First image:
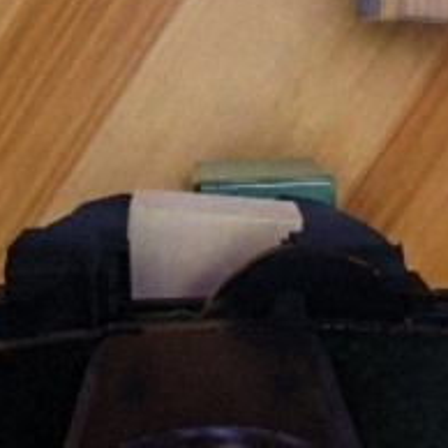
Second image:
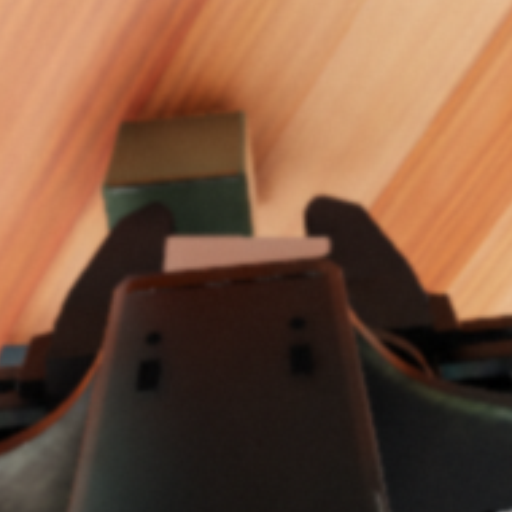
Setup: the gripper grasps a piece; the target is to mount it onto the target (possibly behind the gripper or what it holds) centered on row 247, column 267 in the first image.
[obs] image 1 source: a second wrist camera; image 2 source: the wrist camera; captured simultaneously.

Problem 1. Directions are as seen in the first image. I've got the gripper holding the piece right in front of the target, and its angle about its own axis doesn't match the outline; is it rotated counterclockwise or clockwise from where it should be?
It's rotated 8° clockwise from where it should be.

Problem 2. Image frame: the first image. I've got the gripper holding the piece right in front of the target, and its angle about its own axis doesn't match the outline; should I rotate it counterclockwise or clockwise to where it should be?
Rotate it 8° counterclockwise.

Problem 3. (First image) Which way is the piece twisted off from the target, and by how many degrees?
Clockwise, 8°

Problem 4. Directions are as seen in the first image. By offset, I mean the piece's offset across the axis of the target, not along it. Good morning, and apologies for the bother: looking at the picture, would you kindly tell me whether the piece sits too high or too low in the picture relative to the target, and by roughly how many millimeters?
Too high, by 1 mm

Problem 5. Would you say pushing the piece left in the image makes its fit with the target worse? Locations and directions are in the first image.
Yes
